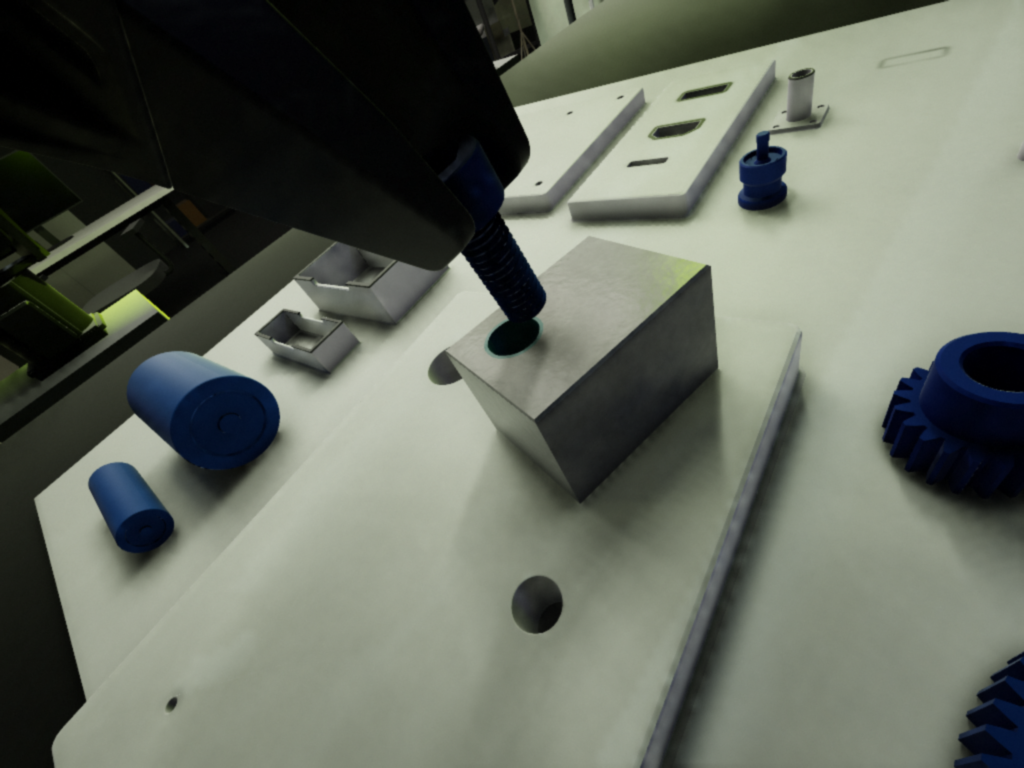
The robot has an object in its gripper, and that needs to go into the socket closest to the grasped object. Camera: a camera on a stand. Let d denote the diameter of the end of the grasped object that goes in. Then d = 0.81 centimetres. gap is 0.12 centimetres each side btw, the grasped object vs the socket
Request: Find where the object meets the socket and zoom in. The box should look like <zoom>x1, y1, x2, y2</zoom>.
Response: <zoom>320, 150, 650, 480</zoom>
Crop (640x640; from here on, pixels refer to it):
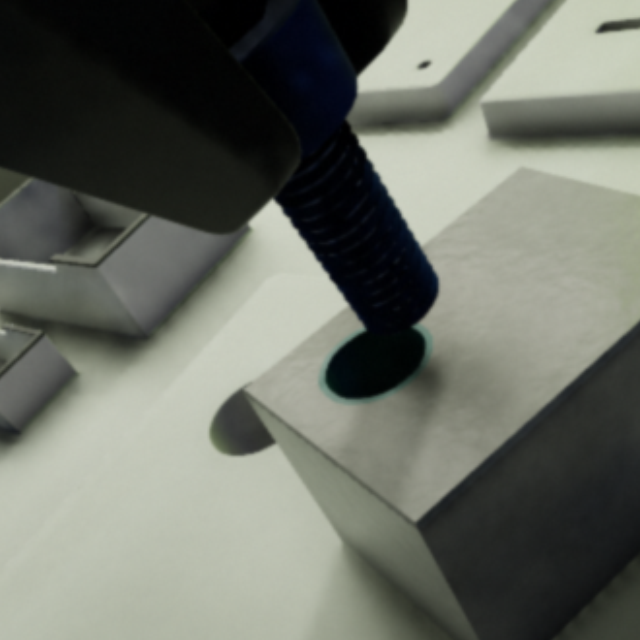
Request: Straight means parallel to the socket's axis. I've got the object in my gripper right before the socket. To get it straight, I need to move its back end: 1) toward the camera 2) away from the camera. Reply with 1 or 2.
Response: 2
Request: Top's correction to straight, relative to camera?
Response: 5° away from the camera.
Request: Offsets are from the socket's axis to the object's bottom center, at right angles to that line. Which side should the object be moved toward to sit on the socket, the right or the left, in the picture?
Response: left
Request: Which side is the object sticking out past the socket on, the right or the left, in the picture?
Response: right
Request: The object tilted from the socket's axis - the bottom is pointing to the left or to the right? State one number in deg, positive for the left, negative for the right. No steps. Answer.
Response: -7
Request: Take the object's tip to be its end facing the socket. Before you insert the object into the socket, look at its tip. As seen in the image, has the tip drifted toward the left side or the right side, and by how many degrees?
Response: The right side, 7 degrees
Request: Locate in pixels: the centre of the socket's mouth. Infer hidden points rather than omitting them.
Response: (374, 360)
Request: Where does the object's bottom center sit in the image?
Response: (401, 303)
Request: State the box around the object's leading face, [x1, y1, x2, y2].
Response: [362, 269, 441, 338]
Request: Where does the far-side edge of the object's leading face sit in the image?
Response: (389, 279)
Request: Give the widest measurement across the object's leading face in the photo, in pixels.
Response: 89 px
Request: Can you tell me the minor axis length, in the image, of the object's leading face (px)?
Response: 55 px
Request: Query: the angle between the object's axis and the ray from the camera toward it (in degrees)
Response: 52°
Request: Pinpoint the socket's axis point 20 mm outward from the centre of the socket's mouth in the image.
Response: (285, 181)
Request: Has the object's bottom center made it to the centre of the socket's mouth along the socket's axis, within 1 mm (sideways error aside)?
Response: no
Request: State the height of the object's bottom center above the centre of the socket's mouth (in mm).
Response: 5 mm
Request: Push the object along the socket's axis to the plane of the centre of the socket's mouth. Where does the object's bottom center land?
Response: (419, 342)
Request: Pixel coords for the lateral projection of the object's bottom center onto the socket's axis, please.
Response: (355, 322)
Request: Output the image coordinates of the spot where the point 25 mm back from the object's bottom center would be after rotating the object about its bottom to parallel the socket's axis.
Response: (284, 38)
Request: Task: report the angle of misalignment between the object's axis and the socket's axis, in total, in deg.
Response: 9°
